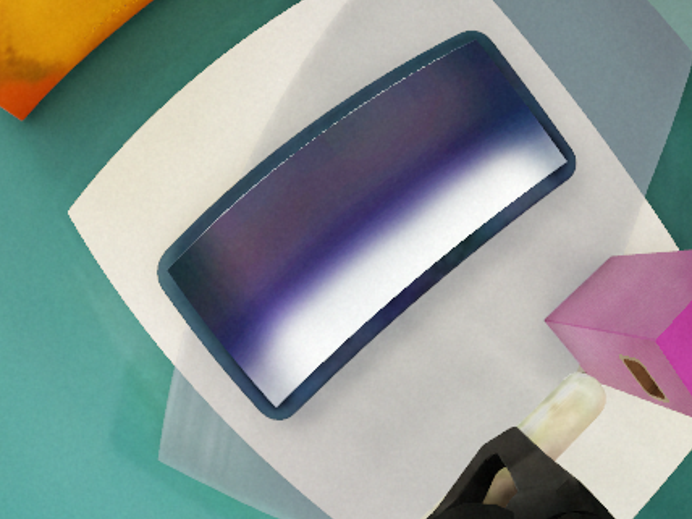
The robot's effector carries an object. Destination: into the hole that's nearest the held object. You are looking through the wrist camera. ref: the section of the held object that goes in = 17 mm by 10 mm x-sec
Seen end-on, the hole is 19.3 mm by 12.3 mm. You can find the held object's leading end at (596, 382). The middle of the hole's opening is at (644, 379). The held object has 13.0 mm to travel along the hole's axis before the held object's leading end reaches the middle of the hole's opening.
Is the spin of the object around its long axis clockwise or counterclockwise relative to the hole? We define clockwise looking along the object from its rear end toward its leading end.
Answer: clockwise
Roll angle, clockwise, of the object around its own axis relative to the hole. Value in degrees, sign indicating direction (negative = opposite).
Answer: +7
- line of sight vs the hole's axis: 72°
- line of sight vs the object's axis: 73°
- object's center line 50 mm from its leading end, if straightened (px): (494, 487)
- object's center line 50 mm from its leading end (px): (492, 485)
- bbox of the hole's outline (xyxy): [620, 357, 667, 400]
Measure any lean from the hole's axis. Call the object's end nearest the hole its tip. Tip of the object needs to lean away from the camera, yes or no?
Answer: No
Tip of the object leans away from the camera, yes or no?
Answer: Yes
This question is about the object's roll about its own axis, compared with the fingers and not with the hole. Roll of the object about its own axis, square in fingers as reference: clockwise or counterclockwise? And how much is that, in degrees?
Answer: clockwise, 7°
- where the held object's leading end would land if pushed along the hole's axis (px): (620, 357)
